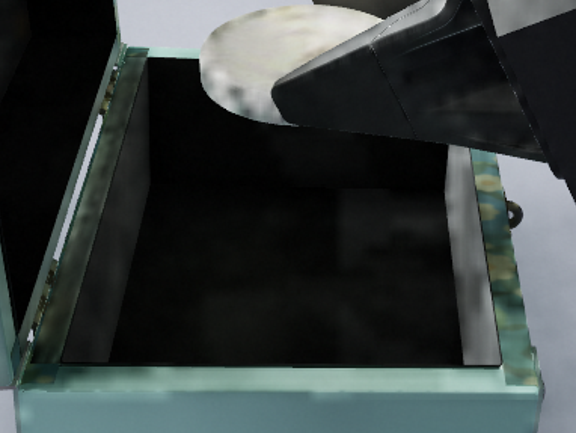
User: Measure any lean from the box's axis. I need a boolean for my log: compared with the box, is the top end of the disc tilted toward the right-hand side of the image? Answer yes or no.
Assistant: no

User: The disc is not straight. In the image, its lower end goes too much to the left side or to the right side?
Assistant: right

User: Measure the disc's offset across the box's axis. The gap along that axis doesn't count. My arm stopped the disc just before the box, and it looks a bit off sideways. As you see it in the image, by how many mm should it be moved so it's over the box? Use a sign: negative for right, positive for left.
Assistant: +1.2 mm

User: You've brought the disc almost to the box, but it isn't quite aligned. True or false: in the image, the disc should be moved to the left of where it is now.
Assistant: True

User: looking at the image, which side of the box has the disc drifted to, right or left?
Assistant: right

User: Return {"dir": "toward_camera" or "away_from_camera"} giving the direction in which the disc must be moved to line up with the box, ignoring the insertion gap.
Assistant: {"dir": "toward_camera"}

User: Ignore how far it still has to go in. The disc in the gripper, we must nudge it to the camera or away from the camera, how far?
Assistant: To the camera, 1.5 mm.

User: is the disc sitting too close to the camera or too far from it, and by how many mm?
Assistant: too far from the camera, 1.5 mm

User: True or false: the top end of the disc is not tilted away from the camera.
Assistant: False

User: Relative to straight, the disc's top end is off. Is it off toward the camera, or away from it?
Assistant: away

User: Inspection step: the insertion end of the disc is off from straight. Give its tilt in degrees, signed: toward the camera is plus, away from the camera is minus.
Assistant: 3°
